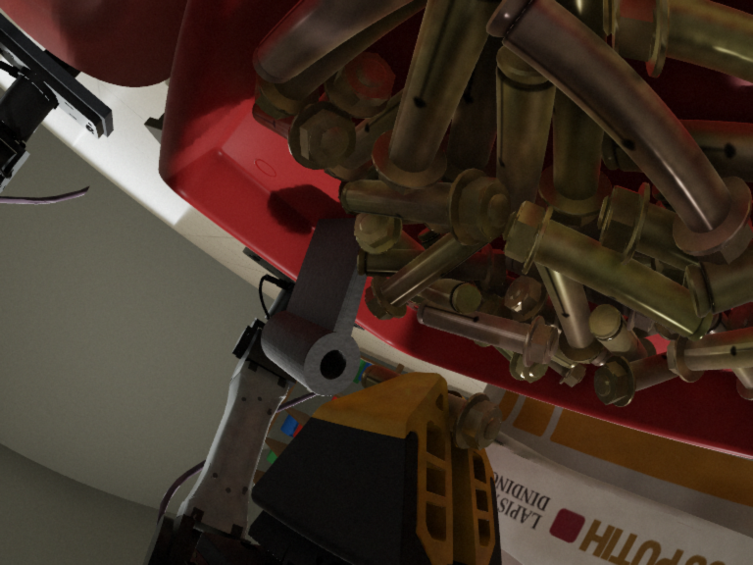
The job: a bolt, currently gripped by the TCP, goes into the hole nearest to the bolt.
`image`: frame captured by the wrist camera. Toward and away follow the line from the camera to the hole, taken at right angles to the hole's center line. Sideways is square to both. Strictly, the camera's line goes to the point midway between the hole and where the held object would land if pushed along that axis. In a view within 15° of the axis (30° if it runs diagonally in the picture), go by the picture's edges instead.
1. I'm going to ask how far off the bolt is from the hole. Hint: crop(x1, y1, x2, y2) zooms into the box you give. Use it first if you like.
crop(310, 290, 420, 400)
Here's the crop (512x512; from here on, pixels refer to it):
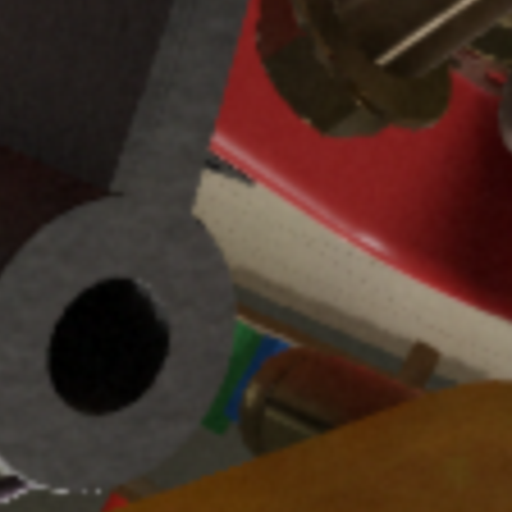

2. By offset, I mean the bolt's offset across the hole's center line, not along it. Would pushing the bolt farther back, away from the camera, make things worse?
No

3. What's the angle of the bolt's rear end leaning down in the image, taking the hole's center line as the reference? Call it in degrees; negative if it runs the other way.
-2

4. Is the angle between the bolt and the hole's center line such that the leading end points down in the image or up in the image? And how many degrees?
down, 2°
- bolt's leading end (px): (283, 403)
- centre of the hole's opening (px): (110, 347)
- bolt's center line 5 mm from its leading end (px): (319, 420)
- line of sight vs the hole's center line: 38°
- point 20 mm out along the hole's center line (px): (224, 411)
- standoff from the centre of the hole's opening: 30.9 mm
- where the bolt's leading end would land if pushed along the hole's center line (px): (96, 304)
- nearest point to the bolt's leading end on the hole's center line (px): (296, 450)
